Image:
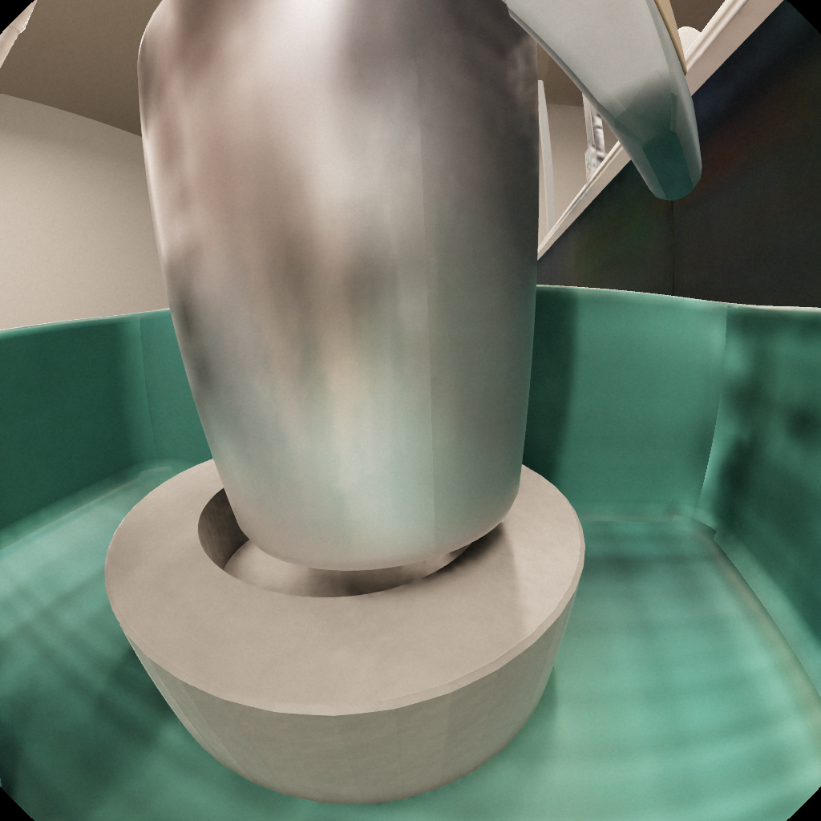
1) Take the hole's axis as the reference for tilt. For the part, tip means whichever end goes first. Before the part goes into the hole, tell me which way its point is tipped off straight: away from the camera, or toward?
Toward
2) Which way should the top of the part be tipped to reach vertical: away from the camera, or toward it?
toward
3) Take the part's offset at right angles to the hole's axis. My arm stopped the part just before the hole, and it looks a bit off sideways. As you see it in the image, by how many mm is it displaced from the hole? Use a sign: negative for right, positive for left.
-7 mm
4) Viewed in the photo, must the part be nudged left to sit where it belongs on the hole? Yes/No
Yes
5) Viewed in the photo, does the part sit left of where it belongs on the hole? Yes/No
No
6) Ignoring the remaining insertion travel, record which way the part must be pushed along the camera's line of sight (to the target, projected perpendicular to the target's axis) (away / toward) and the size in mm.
Away, 10 mm
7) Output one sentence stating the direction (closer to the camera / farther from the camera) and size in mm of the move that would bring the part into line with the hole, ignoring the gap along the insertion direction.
Move it 10 mm farther from the camera.
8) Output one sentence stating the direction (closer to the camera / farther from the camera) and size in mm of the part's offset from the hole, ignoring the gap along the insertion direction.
The part is 10 mm closer to the camera.
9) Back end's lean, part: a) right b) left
b
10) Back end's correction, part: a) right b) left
a
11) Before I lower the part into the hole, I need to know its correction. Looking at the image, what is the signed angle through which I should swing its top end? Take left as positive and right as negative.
-4°
